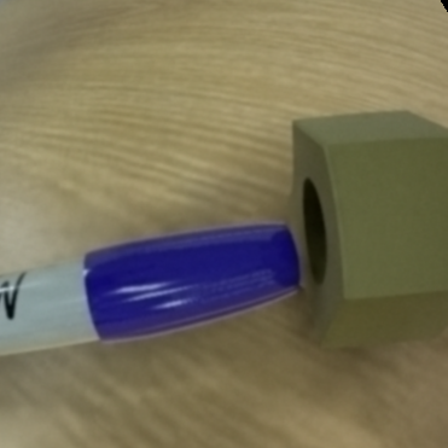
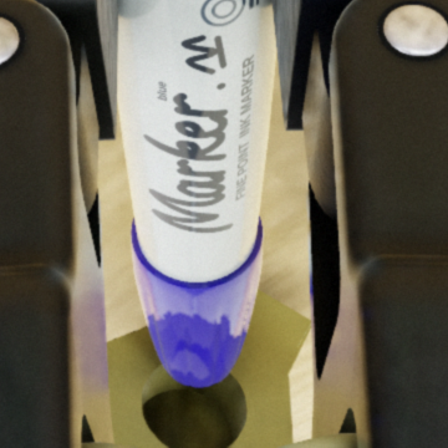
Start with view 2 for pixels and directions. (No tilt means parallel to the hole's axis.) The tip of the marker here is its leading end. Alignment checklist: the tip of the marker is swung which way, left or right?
right

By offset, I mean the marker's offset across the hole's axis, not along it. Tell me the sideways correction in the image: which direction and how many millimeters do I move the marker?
Right, 2.7 mm

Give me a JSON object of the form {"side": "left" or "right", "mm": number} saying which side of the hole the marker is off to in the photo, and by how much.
{"side": "left", "mm": 2.7}

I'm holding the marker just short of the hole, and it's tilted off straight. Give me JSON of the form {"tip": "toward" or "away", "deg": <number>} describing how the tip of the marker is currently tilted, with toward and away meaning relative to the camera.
{"tip": "away", "deg": 8}

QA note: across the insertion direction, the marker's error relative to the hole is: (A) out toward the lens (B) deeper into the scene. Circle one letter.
B

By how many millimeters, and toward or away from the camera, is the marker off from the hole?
8.1 mm away from the camera.

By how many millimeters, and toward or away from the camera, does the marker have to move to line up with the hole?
8.1 mm toward the camera.
